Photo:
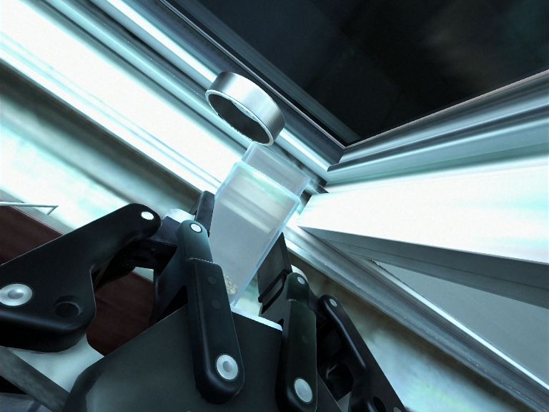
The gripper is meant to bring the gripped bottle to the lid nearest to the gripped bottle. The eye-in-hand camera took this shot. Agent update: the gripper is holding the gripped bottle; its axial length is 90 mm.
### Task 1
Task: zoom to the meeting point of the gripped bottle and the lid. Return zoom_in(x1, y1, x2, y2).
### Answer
zoom_in(120, 0, 420, 300)
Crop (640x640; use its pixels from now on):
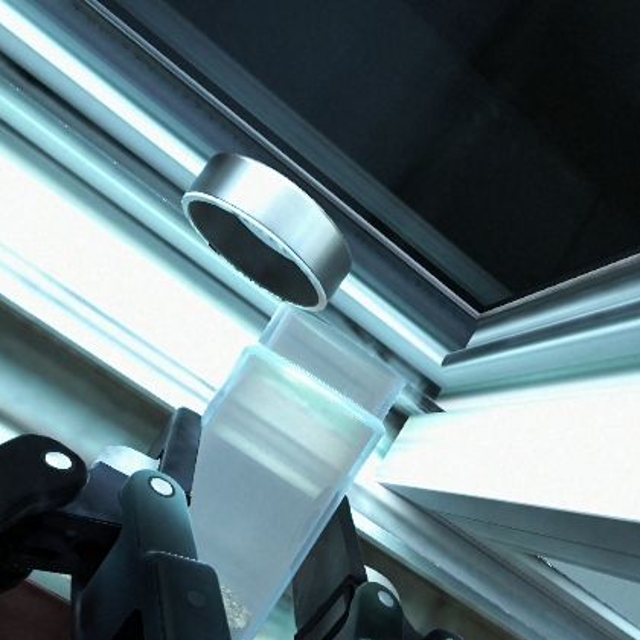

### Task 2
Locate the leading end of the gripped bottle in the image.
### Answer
(343, 343)

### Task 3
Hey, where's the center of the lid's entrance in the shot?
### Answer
(254, 257)

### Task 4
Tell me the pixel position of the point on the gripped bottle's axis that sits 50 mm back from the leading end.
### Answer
(243, 505)

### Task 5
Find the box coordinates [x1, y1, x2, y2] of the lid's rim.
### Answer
[187, 200, 319, 307]

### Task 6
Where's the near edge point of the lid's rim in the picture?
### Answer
(261, 231)

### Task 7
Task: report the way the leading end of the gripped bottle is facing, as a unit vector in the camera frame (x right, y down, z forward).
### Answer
[0.53, -0.85, -0.04]

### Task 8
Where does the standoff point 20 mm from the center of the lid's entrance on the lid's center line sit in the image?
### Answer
(210, 320)

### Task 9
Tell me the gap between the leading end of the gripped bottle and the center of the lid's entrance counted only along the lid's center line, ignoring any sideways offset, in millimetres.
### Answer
5 mm

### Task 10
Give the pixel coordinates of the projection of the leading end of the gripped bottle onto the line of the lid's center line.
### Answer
(242, 273)

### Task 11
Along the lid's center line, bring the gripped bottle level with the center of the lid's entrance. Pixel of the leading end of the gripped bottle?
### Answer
(354, 327)

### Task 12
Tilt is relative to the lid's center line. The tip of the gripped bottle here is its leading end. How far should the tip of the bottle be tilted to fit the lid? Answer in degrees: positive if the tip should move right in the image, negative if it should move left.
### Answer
+3°

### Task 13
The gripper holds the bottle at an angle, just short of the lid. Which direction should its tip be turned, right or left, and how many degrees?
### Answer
Right, 3 degrees

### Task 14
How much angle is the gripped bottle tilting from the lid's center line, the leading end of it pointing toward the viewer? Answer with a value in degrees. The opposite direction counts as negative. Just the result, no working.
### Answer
8
